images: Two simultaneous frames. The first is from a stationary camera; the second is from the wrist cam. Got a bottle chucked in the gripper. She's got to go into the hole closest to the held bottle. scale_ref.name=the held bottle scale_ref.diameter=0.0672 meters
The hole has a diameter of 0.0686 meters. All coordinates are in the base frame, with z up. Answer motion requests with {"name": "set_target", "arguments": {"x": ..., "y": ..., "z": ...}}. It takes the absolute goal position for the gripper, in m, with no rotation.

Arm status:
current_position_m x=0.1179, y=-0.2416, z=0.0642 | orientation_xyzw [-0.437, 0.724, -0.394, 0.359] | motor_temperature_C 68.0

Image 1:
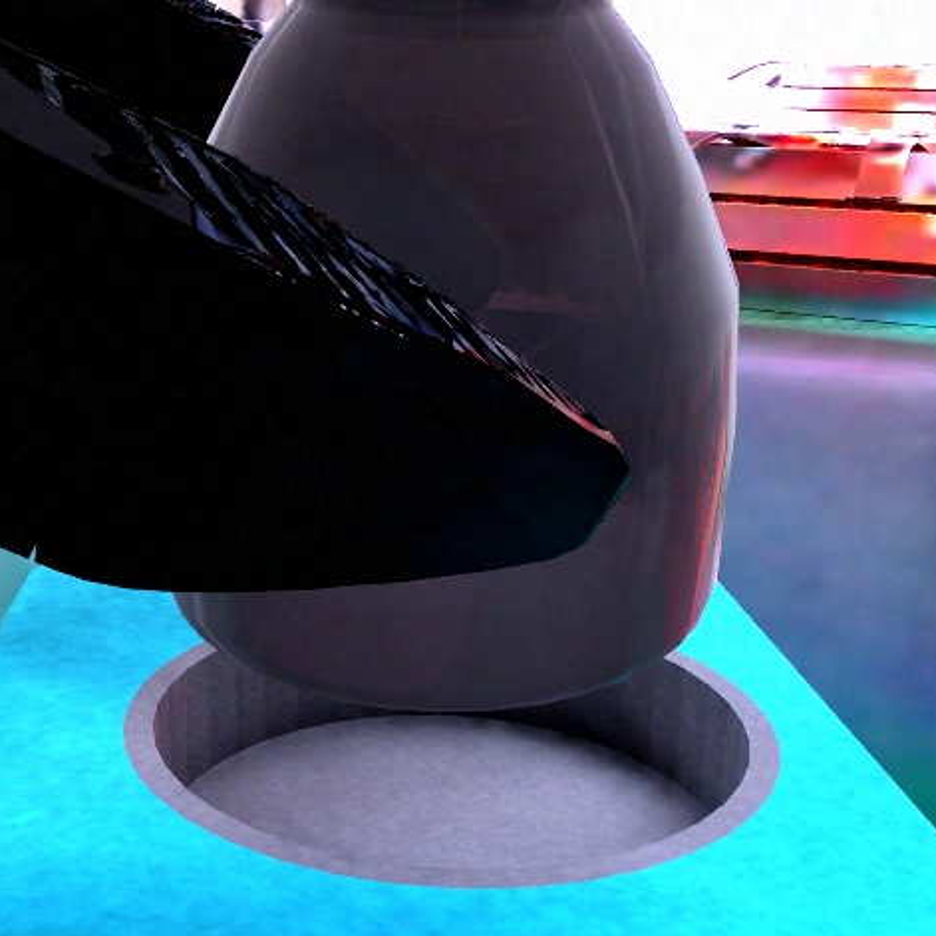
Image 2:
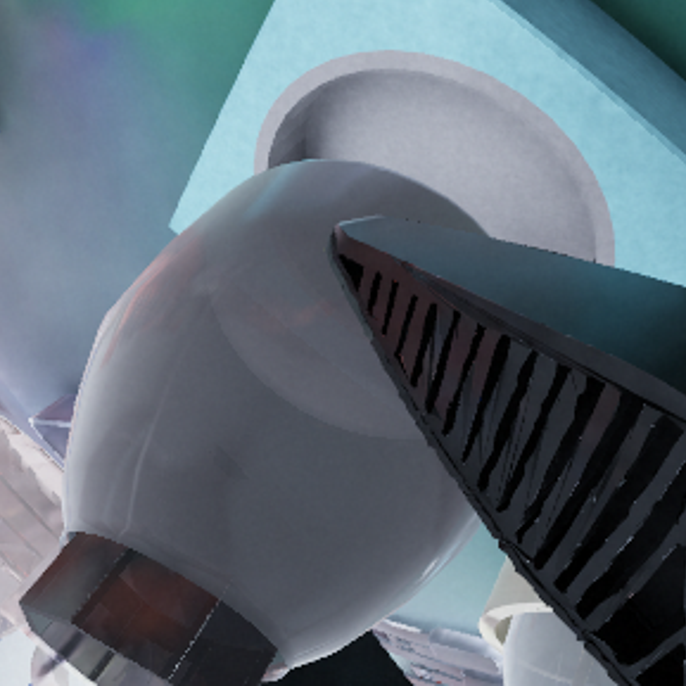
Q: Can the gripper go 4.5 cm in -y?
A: {"name": "set_target", "arguments": {"x": 0.1179, "y": -0.2866, "z": 0.0642}}
